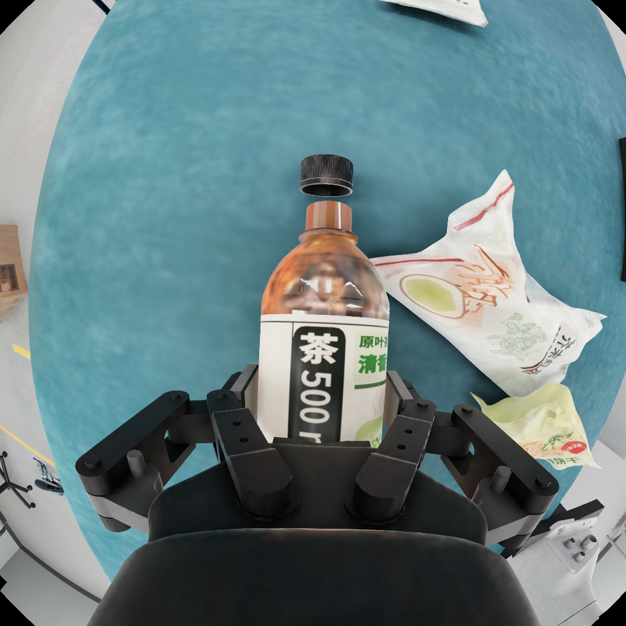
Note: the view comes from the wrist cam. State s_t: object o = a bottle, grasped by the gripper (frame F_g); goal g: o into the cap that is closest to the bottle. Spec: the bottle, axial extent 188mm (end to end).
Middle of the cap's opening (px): (326, 190)
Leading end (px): (329, 210)
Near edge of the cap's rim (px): (326, 184)
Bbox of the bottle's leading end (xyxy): [306, 200, 351, 219]
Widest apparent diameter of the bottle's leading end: 45 px
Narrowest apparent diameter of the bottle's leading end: 18 px
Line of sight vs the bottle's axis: 65 deg
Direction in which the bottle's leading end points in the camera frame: [0.05, -1.00, 0.07]
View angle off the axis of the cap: 75 deg
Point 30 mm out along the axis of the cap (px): (323, 243)
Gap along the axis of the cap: 11.4 mm
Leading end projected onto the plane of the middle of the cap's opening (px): (329, 191)
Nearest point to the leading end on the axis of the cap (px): (325, 210)
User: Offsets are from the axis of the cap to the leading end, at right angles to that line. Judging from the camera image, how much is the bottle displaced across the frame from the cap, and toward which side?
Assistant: 2.2 mm toward the right
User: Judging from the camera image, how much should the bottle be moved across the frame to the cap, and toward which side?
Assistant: 2.2 mm toward the left
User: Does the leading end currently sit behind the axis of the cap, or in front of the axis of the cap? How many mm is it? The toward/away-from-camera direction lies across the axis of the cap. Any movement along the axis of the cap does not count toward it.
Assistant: Hard to tell from this view: probably between 6.0 mm in front and 4.0 mm behind. A closer look or another angle would help.
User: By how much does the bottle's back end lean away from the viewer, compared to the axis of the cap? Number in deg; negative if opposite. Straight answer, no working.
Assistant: -14
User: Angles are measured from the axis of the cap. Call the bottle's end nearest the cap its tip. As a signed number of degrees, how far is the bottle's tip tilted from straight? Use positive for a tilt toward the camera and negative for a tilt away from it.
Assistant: -14°
